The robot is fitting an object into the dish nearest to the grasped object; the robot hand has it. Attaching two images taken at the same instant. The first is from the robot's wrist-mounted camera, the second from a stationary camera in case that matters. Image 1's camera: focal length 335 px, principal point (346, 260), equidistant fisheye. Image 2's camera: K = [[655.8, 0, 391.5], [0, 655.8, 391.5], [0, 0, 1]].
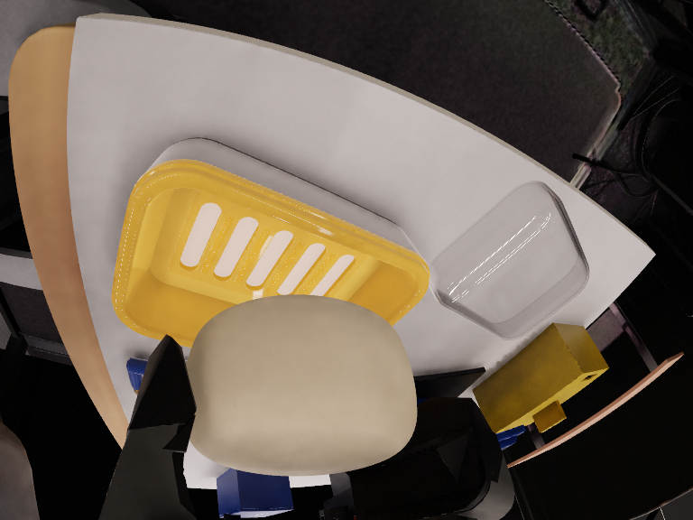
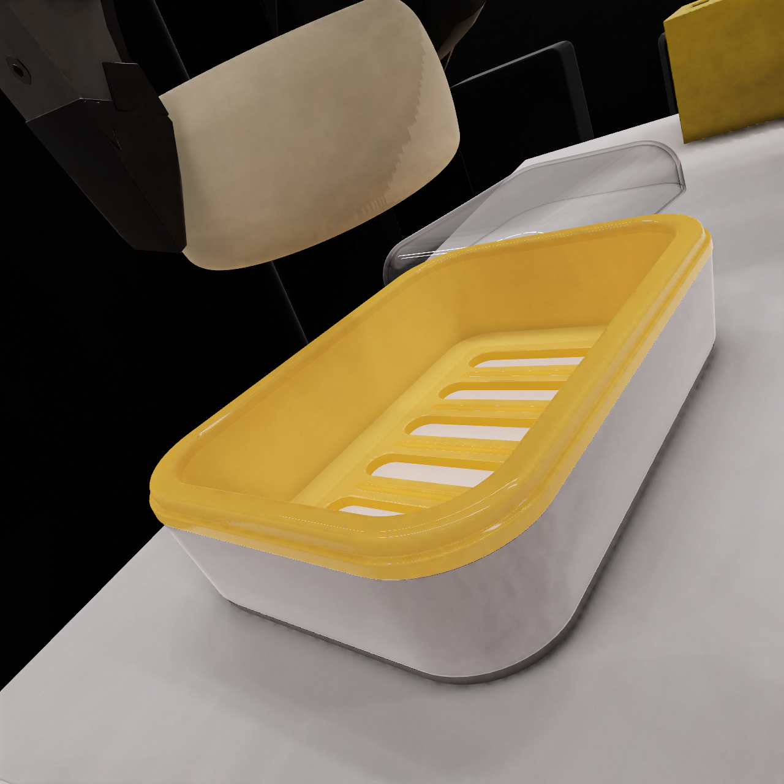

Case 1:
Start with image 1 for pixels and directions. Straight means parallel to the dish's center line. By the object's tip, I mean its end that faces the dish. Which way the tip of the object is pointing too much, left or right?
It points too much to the right.
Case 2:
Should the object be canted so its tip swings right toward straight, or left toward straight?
Left
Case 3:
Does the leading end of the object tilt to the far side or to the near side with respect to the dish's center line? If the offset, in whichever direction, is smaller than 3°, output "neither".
neither
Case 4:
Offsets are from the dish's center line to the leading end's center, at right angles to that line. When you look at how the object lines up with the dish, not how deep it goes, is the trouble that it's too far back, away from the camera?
No
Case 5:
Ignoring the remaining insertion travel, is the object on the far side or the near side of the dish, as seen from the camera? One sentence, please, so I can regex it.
It is on the near side.
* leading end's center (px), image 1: (297, 357)
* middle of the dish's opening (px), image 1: (270, 306)
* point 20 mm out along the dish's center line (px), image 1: (273, 347)
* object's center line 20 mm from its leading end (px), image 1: (299, 415)
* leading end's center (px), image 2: (326, 204)
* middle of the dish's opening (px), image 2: (438, 333)
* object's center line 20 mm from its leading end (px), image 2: (286, 116)
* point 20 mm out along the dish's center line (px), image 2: (409, 252)
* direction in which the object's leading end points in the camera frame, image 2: [0.37, 0.80, 0.48]
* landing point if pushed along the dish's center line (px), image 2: (380, 338)
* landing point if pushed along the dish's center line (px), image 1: (288, 279)
